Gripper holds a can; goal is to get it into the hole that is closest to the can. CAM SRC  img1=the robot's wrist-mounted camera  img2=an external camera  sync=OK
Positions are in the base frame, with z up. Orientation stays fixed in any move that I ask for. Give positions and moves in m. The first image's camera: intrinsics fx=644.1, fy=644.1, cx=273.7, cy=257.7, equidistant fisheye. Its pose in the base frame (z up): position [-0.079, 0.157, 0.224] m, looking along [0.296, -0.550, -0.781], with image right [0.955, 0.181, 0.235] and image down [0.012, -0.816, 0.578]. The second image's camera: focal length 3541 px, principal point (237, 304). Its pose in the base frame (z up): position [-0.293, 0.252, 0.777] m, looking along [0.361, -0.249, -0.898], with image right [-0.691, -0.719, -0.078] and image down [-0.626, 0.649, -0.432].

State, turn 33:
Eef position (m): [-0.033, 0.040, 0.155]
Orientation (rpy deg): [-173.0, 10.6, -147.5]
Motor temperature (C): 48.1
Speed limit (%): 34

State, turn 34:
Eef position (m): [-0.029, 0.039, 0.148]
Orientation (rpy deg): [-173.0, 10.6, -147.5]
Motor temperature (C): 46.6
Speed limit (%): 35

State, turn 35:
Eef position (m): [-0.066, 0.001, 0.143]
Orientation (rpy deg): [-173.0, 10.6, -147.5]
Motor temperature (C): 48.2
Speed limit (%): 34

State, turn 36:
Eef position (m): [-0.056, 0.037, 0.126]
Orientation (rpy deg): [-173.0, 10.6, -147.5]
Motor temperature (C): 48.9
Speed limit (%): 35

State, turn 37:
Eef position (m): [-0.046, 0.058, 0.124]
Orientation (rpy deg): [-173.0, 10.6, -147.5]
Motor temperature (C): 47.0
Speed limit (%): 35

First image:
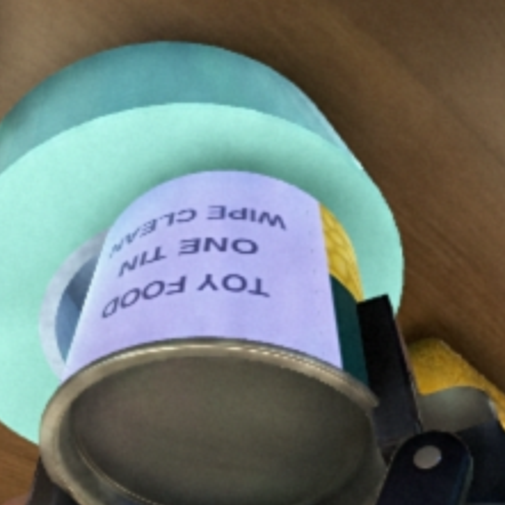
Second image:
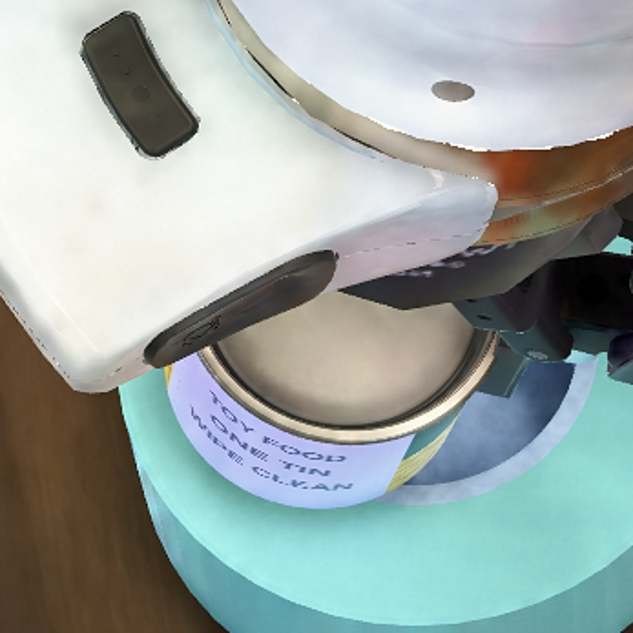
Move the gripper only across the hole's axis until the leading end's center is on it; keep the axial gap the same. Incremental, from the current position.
[-0.009, -0.022, 0.000]
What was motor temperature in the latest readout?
47.0 C
